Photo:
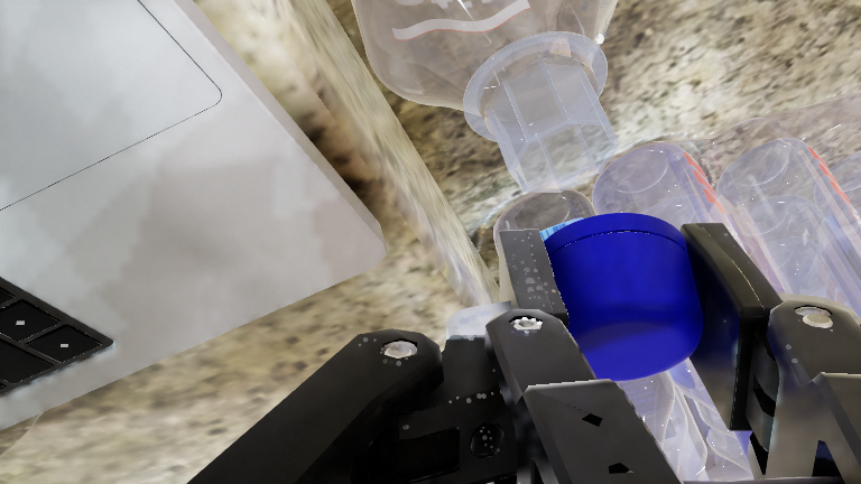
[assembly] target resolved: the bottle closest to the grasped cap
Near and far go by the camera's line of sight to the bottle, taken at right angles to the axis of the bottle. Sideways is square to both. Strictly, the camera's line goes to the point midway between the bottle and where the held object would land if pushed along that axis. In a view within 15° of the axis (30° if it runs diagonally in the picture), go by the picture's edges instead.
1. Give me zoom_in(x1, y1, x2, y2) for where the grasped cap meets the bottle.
zoom_in(410, 60, 810, 460)
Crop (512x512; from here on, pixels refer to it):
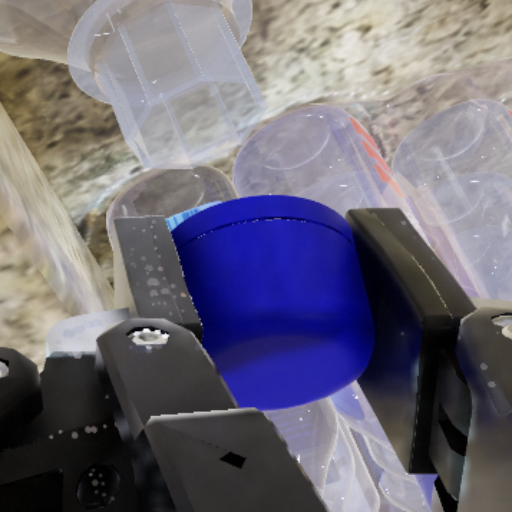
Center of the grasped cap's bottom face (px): (253, 252)
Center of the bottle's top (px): (197, 124)
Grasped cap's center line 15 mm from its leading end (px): (268, 339)
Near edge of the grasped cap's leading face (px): (231, 198)
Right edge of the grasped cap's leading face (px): (351, 229)
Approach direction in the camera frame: [-0.24, -0.80, 0.55]
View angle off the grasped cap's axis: 57°
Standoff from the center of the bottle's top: 24.4 mm
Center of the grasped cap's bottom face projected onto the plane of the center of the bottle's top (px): (200, 130)
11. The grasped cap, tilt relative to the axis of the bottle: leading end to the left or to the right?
Right
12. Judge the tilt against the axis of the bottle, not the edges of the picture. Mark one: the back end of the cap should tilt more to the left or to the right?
right
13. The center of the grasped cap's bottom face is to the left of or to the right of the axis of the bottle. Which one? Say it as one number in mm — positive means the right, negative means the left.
0.1
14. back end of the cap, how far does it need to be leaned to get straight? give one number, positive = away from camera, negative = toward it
+6°
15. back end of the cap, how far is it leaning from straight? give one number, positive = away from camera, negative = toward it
-6°
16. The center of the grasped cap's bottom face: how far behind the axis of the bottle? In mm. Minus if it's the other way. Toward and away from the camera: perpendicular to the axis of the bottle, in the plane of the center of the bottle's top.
2.0
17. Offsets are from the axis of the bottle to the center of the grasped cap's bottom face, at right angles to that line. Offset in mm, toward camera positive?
-2.0 mm
